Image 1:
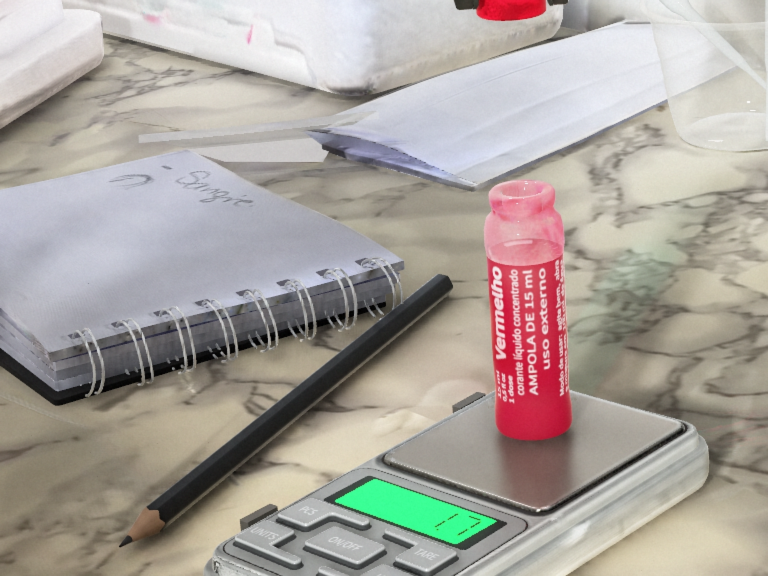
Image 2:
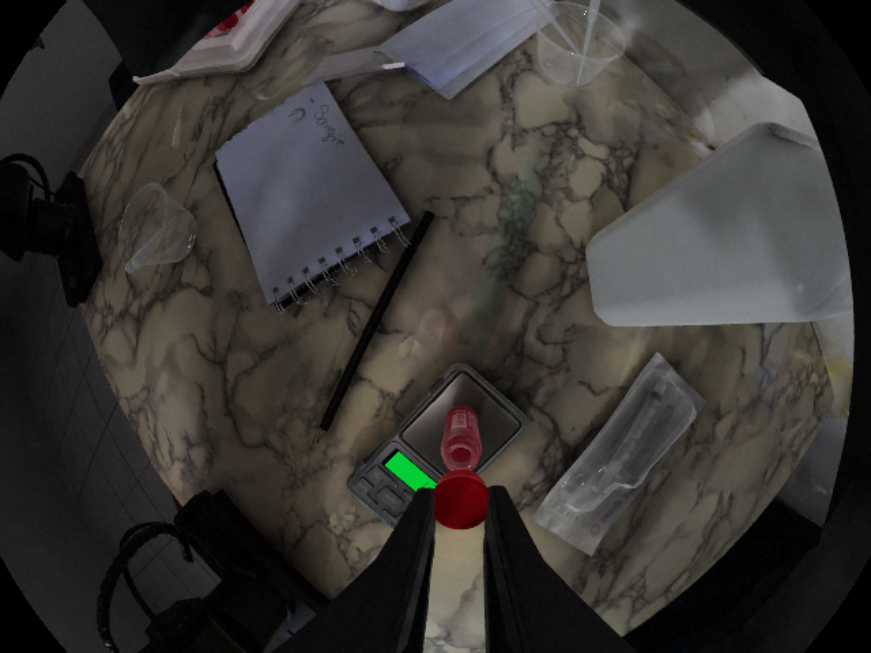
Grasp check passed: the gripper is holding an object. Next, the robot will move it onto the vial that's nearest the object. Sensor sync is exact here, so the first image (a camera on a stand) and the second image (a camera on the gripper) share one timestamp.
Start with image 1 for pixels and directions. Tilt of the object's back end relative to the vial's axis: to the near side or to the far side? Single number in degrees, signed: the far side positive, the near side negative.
1
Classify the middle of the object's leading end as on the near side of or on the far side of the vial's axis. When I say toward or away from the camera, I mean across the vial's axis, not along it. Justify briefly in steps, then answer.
Image 1: leading end at (511, 12), vial at (521, 189)
Image 2: leading end at (460, 491), vial at (461, 457)
Let g be the gap along the axis, d the offset away from image 1's camera, and s the offset to the right in image 1
s ≈ -0.2 mm
In image 1 it looks 40.6 mm out along the axis: 0.95 g + 0.33 d = 40.6
In image 2 it looks 11.1 mm out along the axis: 0.38 g - 0.92 d + 0.05 s = 11.1
Solving: g = 41.0 mm, d = 4.9 mm
Answer: far side
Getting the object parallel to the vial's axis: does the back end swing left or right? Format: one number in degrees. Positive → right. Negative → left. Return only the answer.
0
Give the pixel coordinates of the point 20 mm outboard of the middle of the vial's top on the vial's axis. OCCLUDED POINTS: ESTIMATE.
(517, 107)
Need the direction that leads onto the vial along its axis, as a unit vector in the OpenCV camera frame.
[0.07, 0.93, 0.36]
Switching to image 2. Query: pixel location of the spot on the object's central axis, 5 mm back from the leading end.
(460, 498)
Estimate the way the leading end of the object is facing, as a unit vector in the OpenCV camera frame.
[0.08, 0.02, 1.00]
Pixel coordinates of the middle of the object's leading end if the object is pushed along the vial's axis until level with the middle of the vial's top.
(461, 447)
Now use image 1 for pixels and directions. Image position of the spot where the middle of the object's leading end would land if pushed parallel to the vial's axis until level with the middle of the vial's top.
(520, 182)
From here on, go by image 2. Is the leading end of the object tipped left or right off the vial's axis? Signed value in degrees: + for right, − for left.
0
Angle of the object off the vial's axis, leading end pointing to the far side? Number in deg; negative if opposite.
1
